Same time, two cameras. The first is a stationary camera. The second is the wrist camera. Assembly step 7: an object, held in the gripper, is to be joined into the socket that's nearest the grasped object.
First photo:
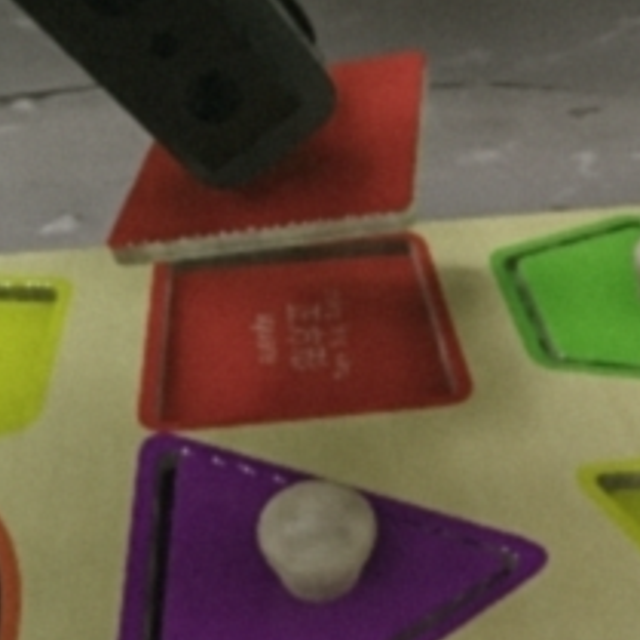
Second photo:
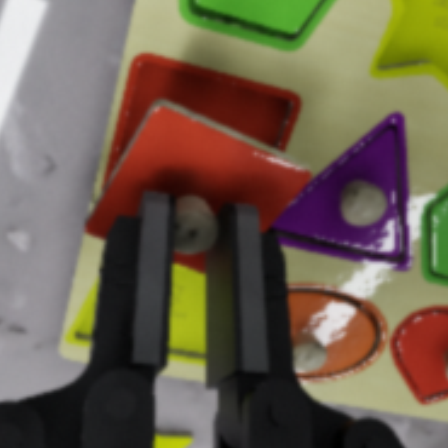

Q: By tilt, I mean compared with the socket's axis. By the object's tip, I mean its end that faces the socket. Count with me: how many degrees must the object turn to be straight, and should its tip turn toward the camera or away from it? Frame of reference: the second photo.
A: 13 degrees, away from the camera.

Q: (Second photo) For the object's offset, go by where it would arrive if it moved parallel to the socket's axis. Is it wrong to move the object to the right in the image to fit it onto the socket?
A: No

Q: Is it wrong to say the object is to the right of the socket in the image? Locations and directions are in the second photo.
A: Yes

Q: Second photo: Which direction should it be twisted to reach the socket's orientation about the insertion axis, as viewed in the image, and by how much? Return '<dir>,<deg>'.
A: counterclockwise,13

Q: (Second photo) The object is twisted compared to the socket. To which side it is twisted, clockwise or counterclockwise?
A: Clockwise

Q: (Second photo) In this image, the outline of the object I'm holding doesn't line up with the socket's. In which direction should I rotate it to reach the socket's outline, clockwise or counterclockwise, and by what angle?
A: Counterclockwise, 13°.
